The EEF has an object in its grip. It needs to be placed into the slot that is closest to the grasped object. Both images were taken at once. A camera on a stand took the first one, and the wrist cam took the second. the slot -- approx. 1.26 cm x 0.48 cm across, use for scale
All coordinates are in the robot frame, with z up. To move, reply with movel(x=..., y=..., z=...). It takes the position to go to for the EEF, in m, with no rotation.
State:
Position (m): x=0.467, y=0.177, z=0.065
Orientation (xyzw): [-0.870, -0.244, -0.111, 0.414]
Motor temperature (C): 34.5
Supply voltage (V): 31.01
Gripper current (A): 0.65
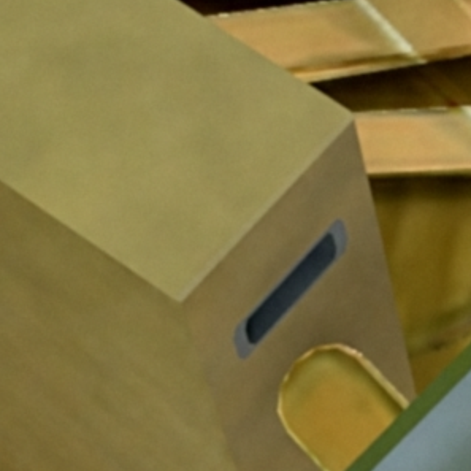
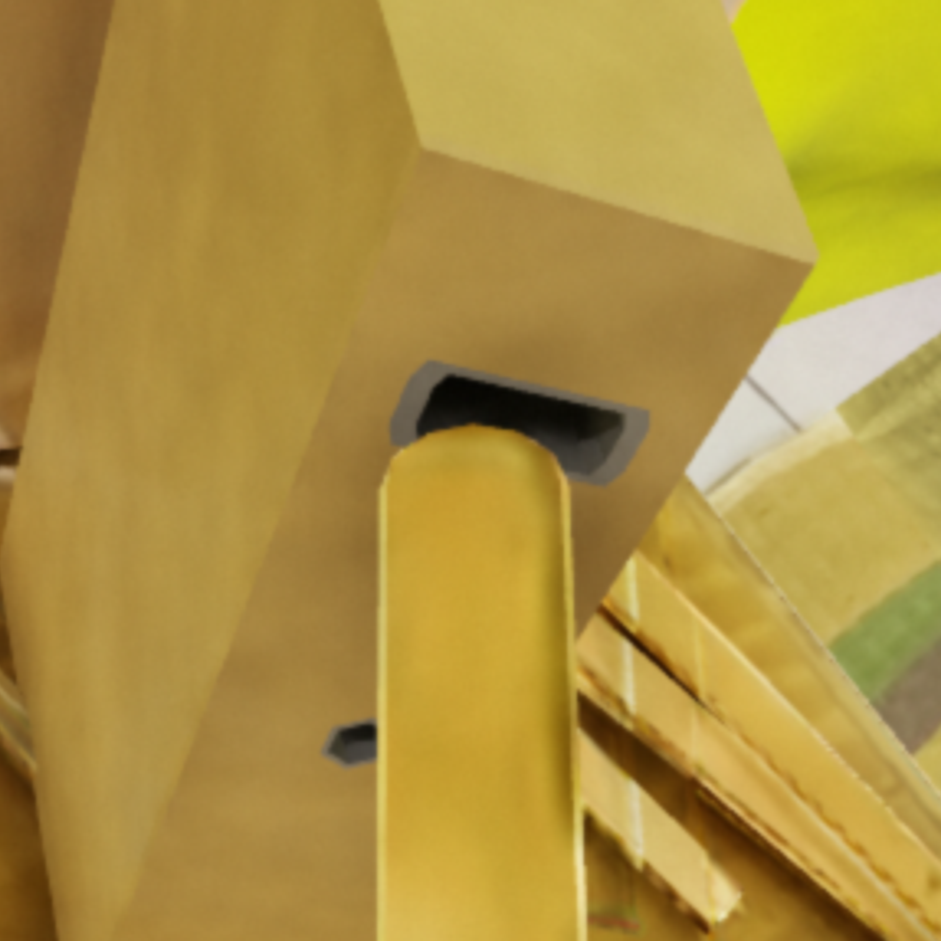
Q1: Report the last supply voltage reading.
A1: 31.01 V

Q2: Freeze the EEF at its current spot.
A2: movel(x=0.467, y=0.177, z=0.065)
